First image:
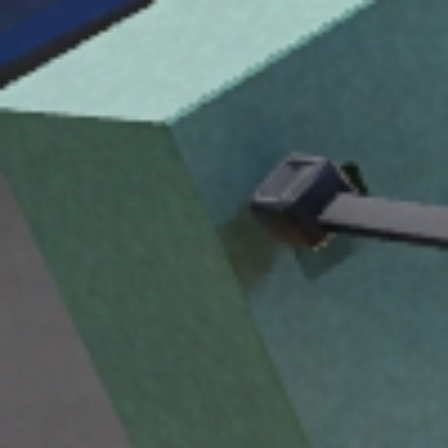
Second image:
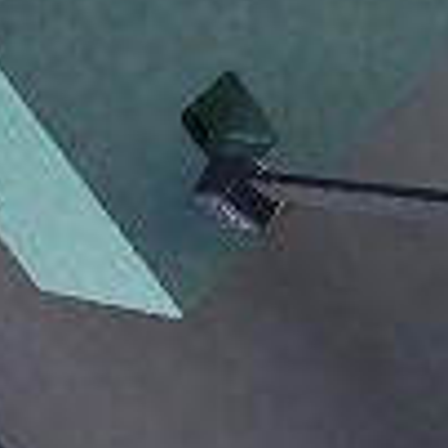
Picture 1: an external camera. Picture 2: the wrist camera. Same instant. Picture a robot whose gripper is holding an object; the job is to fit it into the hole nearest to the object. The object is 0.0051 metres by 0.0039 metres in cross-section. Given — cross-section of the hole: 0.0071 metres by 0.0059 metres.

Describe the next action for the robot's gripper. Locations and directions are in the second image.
Turn the object 16 deg clockwise, as seen from its tail end. Shift the object 5 mm toward the top of the picture. Then slide it straight in.
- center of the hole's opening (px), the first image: (330, 221)
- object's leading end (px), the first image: (281, 197)
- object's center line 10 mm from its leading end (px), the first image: (367, 209)
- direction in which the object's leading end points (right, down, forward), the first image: [-0.67, -0.07, 0.74]
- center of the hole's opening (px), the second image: (230, 128)
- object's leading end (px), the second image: (223, 189)
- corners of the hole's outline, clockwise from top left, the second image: (176, 116), (231, 66), (282, 138), (229, 189)
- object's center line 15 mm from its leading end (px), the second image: (325, 202)
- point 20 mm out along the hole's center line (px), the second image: (366, 135)
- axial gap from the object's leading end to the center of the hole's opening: 0 mm
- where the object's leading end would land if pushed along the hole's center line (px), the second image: (220, 189)
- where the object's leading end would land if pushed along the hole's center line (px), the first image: (277, 197)

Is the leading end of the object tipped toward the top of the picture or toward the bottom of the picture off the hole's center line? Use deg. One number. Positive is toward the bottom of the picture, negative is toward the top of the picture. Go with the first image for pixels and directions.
-1

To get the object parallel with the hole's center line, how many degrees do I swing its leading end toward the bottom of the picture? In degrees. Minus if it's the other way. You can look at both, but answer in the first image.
1
